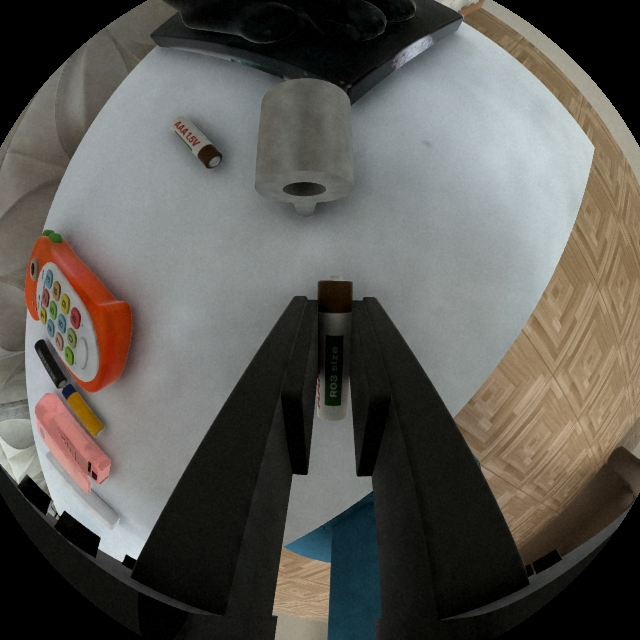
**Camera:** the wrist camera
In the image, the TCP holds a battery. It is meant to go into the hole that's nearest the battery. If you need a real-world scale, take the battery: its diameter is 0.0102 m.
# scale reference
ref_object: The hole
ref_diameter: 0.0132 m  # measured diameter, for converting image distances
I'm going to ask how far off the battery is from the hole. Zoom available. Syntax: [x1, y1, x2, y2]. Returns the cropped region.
[160, 100, 510, 450]
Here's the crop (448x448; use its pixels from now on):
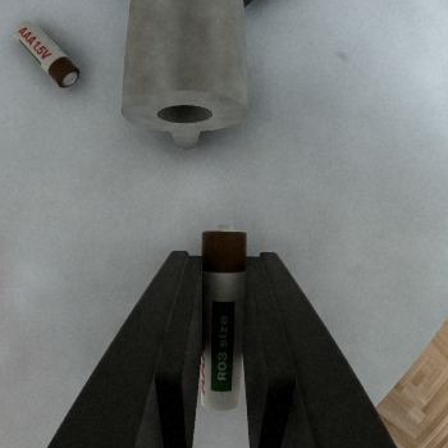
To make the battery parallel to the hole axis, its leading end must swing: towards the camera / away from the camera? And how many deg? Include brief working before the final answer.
If it were straight, the battery would be seen about 90° from end-on
It's seen about 91° from end-on
Its tail end leans 91 - 90 = 1° away from the camera, so its leading end points towards the camera
Final answer: Away, 1°
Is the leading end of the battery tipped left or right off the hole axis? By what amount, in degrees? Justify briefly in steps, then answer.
Leading end at (224, 224)
30 mm back along its center line: (222, 351)
If it were straight, that would be at (223, 352)
The difference has a component of 1.1 px left
At about 4.16 px/mm, that's 1.1 / 4.16 = 0.3 mm
Its tail end leans asin(0.3 / 30) = 1° that way, so its leading end points right
Final answer: Right, 1°
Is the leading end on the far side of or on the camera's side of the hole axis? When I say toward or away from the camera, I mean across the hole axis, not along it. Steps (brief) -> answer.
Leading end at (224, 224), hole at (184, 114)
Gap along the axis ≈ 26.8 mm
Pushed straight in, it lands at (223, 109)
Its miss has a component of 4.9 px towards the camera
Scale that way ≈ 1.42 px/mm
Offset = 4.9 / 1.42 = 3.5 mm
Final answer: Camera's side
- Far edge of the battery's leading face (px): (223, 224)
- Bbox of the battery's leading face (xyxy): [203, 224, 245, 225]
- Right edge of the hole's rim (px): (213, 114)
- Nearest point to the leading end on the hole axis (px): (184, 225)
